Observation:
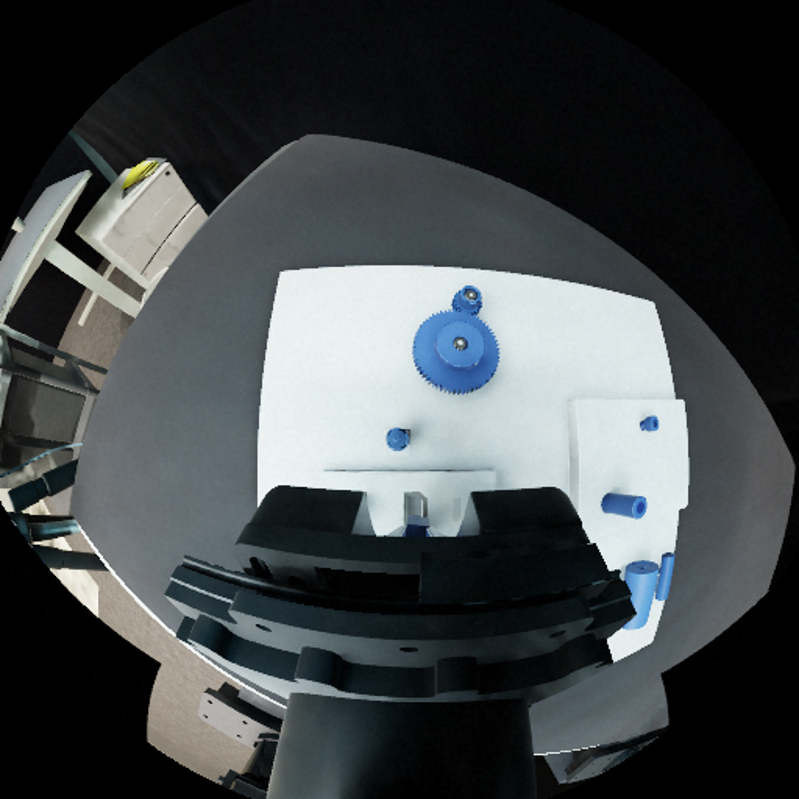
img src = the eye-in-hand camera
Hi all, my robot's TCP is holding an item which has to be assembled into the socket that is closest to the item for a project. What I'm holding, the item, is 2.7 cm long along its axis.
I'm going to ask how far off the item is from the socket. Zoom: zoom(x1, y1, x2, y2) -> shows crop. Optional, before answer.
zoom(340, 440, 500, 600)
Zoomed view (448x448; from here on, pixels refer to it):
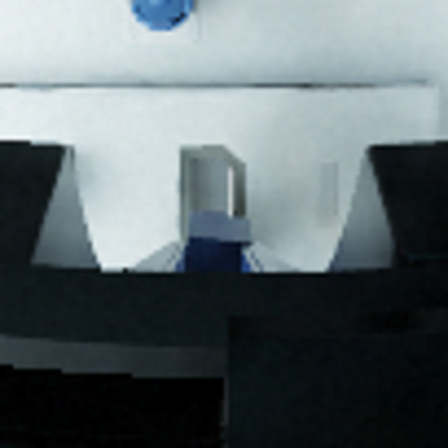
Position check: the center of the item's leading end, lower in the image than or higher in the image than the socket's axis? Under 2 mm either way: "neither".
lower
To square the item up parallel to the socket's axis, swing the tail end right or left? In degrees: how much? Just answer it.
right, 4 degrees
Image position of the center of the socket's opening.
(211, 195)
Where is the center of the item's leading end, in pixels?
(213, 247)
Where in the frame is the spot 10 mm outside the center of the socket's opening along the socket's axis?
(214, 204)
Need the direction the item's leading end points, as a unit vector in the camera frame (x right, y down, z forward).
[0.06, 0.12, 0.99]
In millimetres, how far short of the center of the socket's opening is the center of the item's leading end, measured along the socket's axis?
Hard to tell when looking along the axis: about 0 to 20 mm. A side view would help.
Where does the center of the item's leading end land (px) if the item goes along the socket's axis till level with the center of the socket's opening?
(210, 235)
